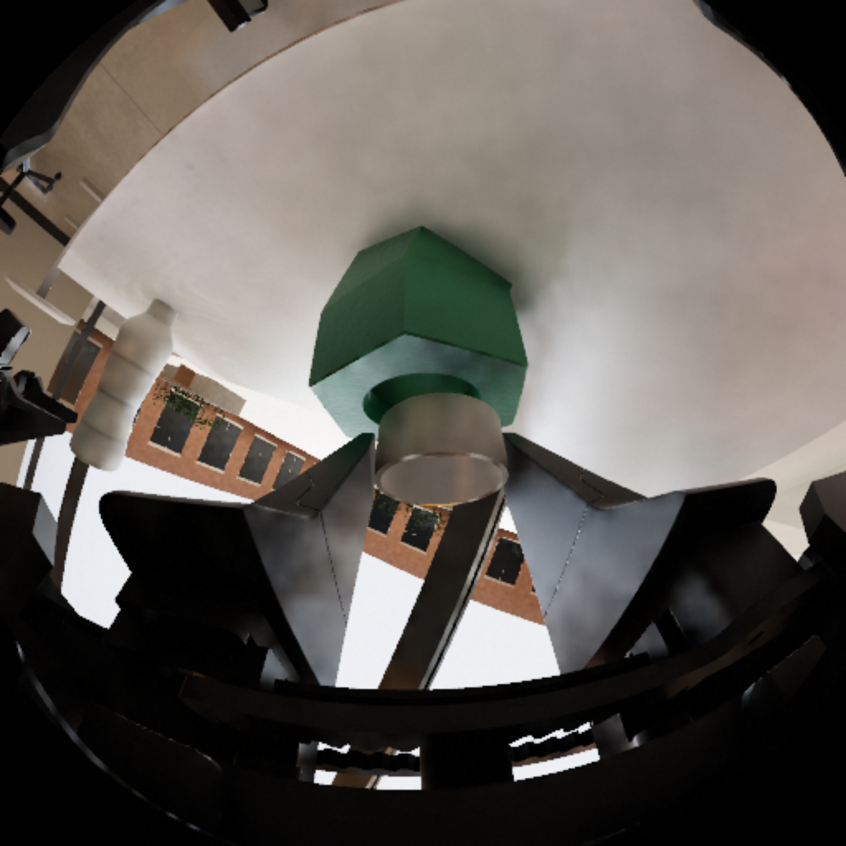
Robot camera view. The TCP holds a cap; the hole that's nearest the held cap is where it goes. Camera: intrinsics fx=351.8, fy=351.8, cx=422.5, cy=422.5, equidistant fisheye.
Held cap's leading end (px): [439, 426]
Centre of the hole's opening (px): [422, 407]
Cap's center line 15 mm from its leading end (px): [441, 469]
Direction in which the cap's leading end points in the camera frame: [0.00, -0.84, 0.54]
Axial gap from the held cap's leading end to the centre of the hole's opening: 9.4 mm
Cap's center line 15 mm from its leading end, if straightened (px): [442, 471]
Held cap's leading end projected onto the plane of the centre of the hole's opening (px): [438, 400]
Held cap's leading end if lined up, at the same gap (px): [423, 432]
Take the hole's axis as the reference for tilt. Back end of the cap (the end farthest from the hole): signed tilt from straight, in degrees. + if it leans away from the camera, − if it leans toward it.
-6°
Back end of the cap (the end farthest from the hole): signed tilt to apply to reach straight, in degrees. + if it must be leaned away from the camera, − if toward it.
6°
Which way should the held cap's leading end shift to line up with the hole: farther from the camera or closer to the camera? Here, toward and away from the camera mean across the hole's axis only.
Farther
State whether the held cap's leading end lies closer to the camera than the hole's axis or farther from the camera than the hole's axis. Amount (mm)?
Closer, 4.3 mm
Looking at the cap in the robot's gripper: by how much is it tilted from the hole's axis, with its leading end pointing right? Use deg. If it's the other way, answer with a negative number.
+1
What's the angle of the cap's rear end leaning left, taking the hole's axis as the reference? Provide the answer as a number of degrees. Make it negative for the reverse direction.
+1
